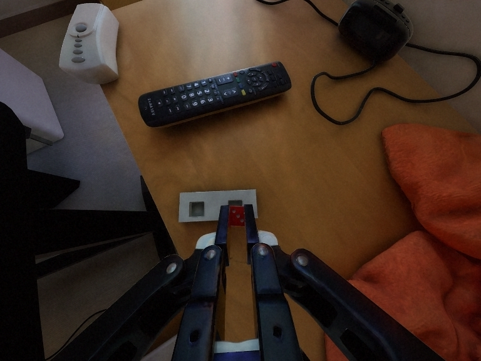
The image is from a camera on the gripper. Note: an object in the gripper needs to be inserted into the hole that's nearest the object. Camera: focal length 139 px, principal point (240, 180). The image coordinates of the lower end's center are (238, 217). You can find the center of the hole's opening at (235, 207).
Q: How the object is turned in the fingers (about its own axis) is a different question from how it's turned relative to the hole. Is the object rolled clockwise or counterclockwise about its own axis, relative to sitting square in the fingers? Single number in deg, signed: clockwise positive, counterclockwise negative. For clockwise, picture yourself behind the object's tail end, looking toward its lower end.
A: 6
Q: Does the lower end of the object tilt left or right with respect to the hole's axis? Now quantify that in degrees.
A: right, 3 deg
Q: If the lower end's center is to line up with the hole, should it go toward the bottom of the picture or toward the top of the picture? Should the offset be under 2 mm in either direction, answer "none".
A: up
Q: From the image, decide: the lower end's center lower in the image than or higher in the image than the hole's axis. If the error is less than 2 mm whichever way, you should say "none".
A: lower
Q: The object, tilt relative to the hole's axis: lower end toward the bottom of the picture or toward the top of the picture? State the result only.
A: down
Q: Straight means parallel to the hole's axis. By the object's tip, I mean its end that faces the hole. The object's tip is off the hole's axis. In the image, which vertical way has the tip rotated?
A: Down
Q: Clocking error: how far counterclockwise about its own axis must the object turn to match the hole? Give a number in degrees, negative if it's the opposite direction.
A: 6
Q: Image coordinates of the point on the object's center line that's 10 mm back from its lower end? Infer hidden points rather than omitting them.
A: (238, 216)
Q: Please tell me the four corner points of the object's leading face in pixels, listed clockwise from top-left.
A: (230, 208), (247, 209), (246, 227), (229, 226)
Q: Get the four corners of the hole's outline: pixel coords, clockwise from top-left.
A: (227, 200), (242, 199), (243, 214), (228, 215)
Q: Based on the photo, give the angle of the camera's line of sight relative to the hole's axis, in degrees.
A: 2 deg
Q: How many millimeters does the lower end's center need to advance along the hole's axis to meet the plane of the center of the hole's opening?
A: Hard to tell from nearly end-on: probably 24 to 42 mm. A side view would settle it.
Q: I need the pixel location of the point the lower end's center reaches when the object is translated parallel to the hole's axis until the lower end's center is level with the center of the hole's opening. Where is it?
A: (238, 216)
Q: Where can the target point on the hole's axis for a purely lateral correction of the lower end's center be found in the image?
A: (235, 205)
